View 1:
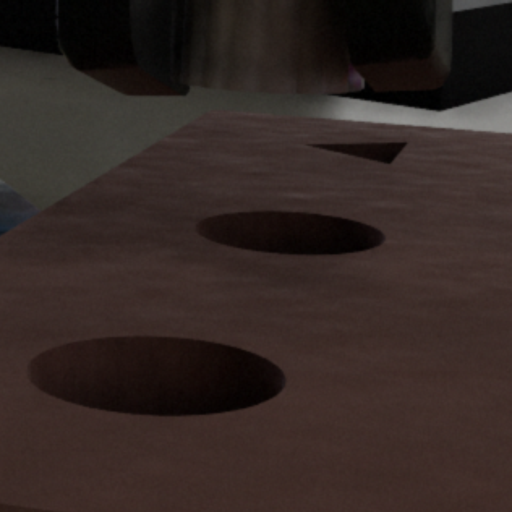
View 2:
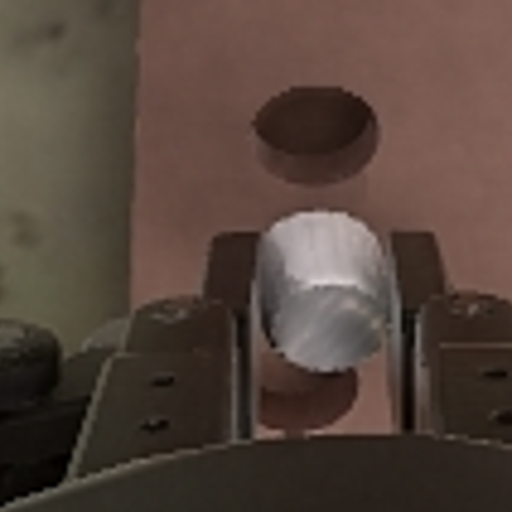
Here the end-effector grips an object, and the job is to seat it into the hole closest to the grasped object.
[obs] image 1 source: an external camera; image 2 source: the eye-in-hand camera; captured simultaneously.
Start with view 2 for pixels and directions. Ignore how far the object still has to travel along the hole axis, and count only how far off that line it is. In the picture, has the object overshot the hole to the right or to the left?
It has overshot to the left.
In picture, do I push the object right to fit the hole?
Yes
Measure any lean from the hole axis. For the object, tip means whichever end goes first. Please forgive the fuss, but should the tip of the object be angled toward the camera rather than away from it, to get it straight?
Yes
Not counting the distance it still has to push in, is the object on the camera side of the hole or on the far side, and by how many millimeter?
On the far side, 10.4 mm.
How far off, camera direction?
10.4 mm too far from the camera.
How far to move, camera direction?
10.4 mm toward the camera.
